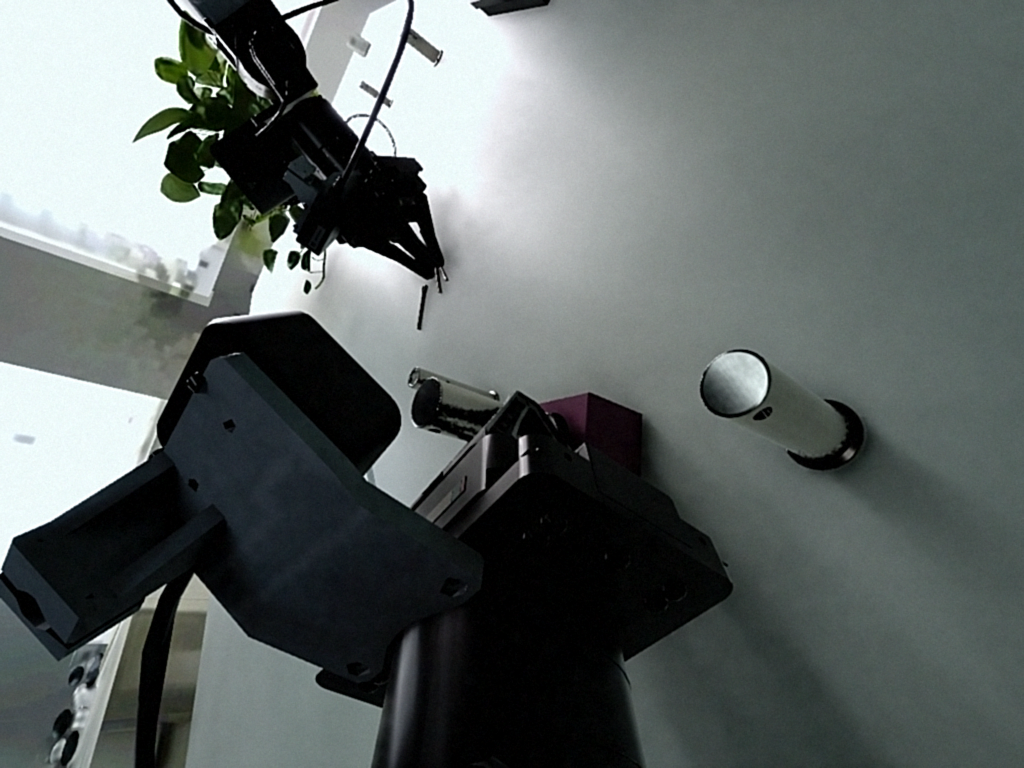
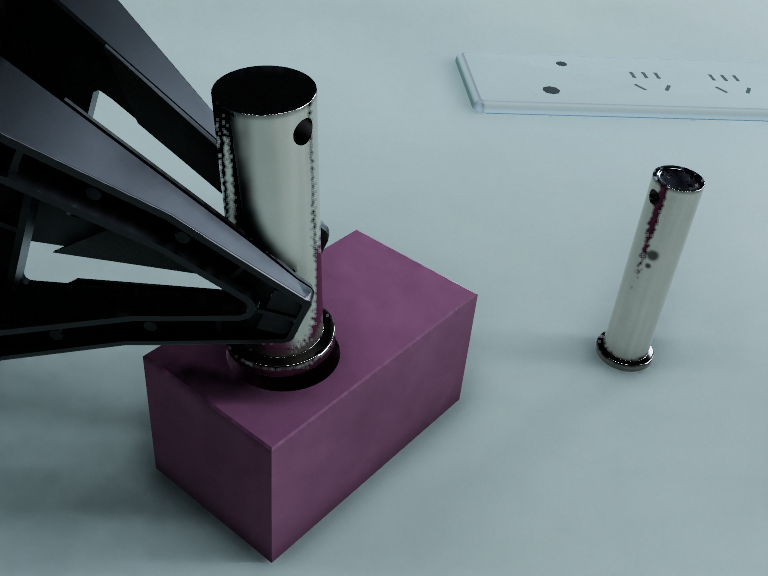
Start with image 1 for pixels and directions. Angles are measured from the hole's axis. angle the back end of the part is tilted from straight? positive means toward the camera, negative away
+4°
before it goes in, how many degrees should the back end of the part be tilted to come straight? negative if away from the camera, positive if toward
-4°
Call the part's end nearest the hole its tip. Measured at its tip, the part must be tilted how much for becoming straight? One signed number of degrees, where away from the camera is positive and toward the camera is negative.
-4°
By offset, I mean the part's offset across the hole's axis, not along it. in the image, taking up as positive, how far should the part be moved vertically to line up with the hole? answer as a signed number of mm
+1 mm
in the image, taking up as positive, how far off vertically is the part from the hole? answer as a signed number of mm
-1 mm
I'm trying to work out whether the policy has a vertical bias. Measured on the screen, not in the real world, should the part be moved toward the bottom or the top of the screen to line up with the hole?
Top
